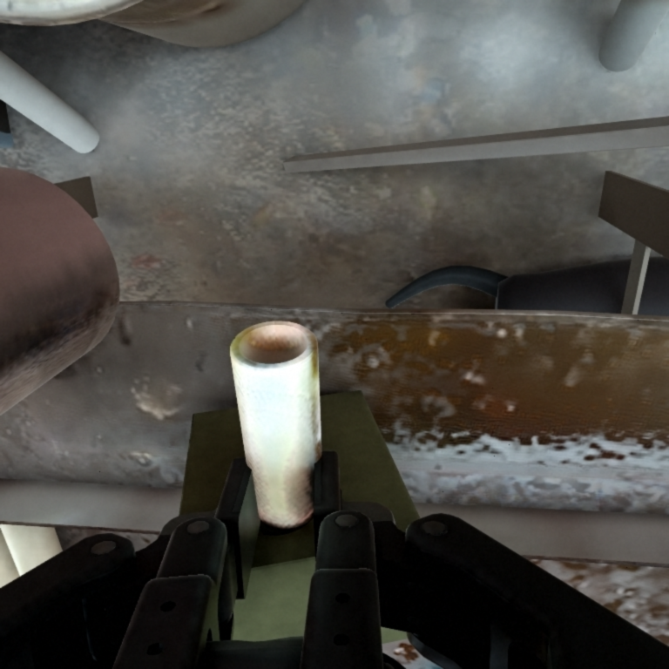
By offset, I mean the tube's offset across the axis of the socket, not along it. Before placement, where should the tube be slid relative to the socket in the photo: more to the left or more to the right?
It should be slid more to the left.

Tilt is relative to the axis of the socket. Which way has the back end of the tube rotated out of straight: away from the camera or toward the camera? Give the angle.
Toward the camera, 11.3°

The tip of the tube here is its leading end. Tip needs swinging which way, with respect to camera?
Toward the camera.
